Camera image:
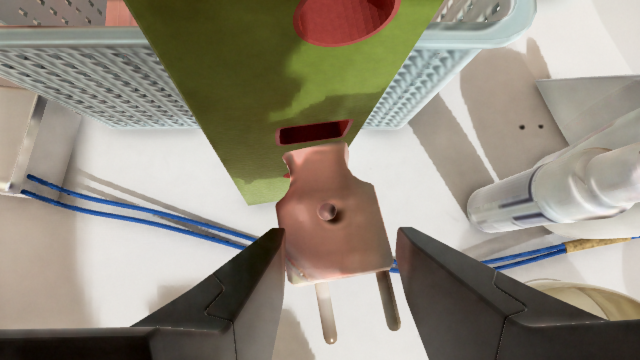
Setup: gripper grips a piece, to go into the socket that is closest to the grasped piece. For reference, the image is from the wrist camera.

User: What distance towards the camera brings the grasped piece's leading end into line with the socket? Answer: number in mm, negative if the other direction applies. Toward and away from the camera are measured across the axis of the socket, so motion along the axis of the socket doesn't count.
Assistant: -0.4
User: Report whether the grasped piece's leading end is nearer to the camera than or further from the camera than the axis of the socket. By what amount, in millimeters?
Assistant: 0.4 mm nearer
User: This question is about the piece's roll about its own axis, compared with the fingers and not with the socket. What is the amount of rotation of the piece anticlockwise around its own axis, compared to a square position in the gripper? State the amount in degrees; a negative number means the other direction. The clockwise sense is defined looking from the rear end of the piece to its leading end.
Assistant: +10.0
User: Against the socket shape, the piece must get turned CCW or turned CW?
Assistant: CW
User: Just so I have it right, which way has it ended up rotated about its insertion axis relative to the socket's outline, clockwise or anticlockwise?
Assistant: Anticlockwise
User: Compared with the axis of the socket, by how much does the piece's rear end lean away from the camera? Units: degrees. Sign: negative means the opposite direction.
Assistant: -9.9
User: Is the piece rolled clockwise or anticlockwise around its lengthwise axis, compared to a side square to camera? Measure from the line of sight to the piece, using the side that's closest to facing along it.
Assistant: anticlockwise
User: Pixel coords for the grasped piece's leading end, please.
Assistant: (316, 153)
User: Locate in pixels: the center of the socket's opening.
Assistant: (313, 133)
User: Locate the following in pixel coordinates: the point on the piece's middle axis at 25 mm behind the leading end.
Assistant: (328, 222)
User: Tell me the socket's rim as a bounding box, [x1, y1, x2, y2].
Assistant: [279, 119, 350, 145]
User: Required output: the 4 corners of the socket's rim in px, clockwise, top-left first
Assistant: (279, 128), (350, 119), (341, 137), (279, 145)
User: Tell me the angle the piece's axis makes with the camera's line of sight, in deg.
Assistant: 64.7
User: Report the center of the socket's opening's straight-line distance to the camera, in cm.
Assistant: 12.3 cm
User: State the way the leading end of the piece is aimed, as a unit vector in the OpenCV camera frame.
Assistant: [-0.17, -0.92, 0.36]
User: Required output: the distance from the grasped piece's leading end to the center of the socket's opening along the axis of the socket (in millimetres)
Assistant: 7.4
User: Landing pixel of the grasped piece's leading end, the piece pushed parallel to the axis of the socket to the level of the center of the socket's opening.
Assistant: (312, 132)
